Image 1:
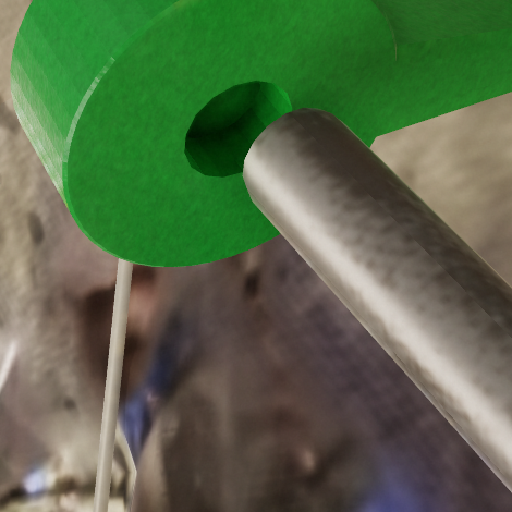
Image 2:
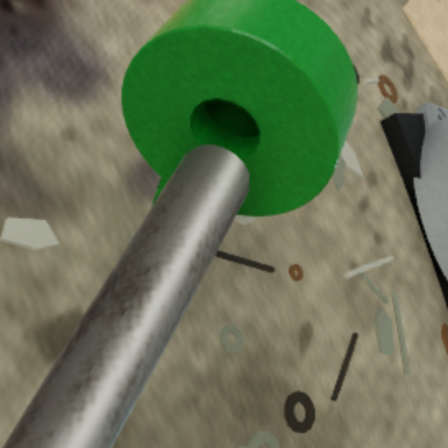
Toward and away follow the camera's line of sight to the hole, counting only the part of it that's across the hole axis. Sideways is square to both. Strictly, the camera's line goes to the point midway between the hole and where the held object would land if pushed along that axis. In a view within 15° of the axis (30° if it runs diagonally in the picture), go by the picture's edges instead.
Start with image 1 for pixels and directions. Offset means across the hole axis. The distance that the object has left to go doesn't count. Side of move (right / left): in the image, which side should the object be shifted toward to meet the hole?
Left

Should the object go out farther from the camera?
Yes

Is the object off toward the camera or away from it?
toward

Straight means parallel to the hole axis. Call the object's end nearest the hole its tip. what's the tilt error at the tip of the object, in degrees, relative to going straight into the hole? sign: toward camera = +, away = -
+3°

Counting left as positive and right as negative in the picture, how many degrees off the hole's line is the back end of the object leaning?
-5°

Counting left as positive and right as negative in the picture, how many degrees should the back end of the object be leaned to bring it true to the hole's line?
5°

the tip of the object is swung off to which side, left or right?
left
